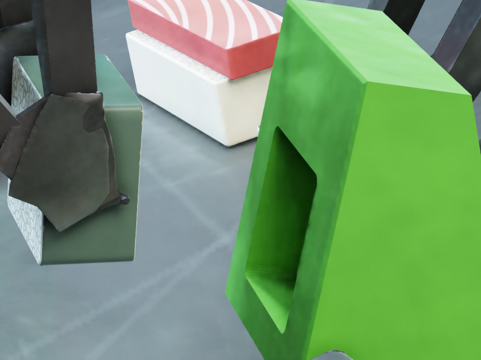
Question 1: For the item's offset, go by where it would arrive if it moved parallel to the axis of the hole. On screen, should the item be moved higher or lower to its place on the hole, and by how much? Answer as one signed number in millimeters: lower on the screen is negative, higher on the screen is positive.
-11.8 mm
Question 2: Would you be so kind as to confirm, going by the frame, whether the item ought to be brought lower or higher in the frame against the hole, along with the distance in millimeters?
Lower, 11.8 mm
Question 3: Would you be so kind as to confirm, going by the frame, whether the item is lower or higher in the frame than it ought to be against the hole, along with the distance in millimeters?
Higher, 11.8 mm
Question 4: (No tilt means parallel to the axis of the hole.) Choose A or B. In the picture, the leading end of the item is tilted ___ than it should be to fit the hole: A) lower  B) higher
B
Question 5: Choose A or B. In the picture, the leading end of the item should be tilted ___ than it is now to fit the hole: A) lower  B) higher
A
